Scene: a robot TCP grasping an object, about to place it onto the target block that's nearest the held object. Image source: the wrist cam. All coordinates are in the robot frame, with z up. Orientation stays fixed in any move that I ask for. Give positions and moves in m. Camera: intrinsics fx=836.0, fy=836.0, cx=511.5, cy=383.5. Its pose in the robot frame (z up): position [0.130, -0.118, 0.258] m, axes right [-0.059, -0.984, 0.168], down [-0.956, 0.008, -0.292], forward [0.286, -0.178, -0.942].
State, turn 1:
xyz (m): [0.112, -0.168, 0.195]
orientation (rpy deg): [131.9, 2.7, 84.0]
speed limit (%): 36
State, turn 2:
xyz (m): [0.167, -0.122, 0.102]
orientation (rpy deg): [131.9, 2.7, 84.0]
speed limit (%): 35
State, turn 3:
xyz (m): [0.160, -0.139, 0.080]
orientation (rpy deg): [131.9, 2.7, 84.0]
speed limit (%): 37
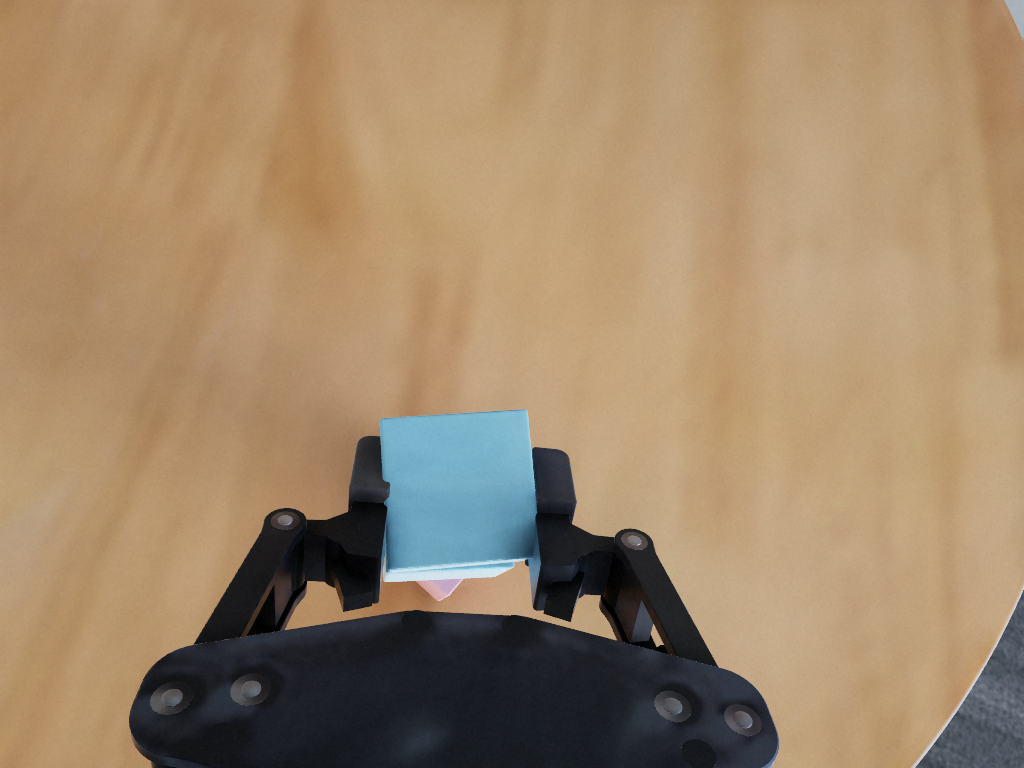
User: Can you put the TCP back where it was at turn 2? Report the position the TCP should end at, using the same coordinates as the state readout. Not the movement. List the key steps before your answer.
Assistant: Now at [0.160, -0.139, 0.080]
Move by [0.007, 0.017, 0.022]
x: 0.160 + 0.007 = 0.167
y: -0.139 + 0.017 = -0.122
z: 0.080 + 0.022 = 0.102
So: [0.167, -0.122, 0.102]

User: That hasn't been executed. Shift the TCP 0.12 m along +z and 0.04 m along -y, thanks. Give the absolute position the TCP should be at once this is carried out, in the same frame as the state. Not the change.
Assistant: [0.160, -0.179, 0.200]
